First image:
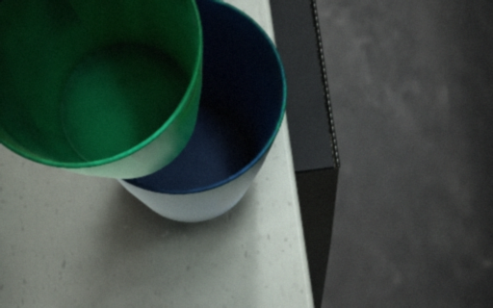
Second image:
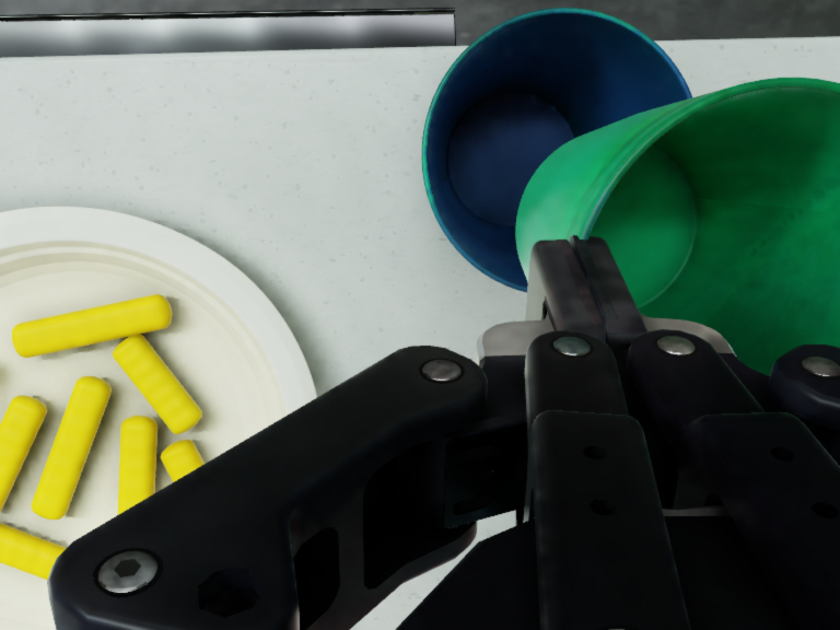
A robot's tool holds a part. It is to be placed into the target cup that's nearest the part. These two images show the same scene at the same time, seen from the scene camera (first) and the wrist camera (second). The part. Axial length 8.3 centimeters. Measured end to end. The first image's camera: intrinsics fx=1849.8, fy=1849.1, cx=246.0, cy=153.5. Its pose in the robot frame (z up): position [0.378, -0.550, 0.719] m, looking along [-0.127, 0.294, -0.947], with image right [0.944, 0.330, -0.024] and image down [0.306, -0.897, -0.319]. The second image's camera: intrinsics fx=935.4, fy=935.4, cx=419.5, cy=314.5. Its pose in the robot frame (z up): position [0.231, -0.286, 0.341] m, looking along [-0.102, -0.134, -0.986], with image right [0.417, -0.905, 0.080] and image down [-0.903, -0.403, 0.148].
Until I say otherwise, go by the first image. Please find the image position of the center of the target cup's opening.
[179, 91]

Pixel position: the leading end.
[127, 109]

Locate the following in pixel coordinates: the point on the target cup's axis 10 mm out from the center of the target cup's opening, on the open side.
[178, 81]

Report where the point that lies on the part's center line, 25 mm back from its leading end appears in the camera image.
[114, 92]

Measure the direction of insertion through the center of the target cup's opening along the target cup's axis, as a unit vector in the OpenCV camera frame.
[0.02, 0.32, 0.95]

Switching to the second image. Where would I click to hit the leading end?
[607, 226]

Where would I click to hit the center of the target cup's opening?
[563, 155]

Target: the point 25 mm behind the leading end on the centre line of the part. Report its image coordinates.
[645, 243]

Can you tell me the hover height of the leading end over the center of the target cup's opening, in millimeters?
12.1

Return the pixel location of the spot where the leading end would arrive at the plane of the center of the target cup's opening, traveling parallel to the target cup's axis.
[595, 224]

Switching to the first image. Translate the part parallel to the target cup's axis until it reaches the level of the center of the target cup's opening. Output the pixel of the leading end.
[130, 120]

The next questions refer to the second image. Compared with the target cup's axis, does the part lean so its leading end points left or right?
Left

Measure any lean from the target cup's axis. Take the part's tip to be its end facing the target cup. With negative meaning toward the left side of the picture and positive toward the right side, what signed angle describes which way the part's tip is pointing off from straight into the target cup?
-5°

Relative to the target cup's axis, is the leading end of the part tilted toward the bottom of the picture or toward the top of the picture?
Up

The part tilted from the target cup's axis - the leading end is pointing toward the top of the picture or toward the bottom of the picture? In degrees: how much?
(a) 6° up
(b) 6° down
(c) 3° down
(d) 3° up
a

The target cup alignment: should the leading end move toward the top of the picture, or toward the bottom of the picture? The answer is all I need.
Up

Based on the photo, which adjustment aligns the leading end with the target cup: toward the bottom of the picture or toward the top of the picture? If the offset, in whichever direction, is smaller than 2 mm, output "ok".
Up

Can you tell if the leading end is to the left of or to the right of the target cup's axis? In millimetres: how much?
9.5 mm right

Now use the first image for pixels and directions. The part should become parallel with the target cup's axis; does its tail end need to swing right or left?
Right
